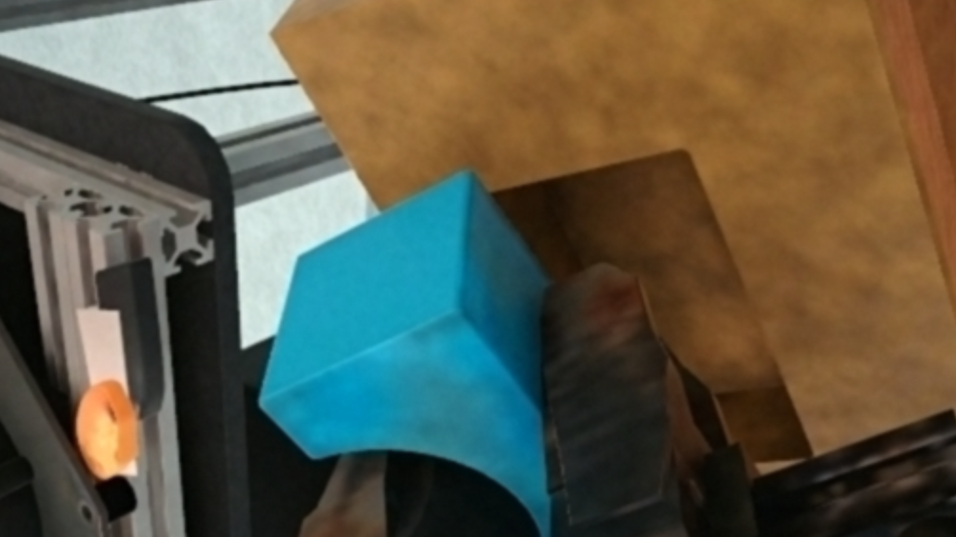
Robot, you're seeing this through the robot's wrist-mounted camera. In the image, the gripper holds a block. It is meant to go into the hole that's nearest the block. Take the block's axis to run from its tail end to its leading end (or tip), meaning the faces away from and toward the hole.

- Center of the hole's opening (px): (658, 333)
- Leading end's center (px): (497, 360)
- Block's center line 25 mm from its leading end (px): (493, 488)
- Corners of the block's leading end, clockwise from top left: (293, 256), (471, 165), (677, 452), (517, 512)
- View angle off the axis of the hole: 45°
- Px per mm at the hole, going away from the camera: 4.6
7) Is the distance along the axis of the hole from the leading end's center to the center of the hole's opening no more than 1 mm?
No
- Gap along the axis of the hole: 14.4 mm
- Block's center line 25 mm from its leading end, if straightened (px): (449, 493)
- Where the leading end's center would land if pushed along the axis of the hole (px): (520, 295)
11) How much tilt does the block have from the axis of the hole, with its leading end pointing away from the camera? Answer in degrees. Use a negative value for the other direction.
7
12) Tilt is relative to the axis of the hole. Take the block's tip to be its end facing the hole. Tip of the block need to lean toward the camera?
Yes
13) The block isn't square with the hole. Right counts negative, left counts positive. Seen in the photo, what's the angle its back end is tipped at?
-12°
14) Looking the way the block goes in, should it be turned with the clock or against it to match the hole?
With it
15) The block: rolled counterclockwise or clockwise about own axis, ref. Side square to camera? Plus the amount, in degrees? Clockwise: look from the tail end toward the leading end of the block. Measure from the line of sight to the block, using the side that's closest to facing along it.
Counterclockwise, 32°
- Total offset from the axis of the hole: 22.1 mm
